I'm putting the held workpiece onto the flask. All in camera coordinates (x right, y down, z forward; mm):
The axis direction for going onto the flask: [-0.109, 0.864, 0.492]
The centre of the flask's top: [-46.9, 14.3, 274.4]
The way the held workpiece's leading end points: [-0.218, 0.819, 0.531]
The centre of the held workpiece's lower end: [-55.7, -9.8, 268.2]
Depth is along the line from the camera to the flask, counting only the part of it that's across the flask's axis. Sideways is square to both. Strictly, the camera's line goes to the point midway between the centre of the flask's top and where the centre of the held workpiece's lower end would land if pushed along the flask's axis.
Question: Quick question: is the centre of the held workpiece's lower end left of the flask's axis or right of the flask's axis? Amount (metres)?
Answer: 0.010 m left

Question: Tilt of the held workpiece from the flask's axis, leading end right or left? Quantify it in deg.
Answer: 6° left

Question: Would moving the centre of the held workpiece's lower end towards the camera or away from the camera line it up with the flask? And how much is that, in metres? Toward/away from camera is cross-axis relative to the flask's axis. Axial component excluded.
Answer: 0.008 m towards

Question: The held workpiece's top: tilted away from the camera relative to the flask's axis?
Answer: no
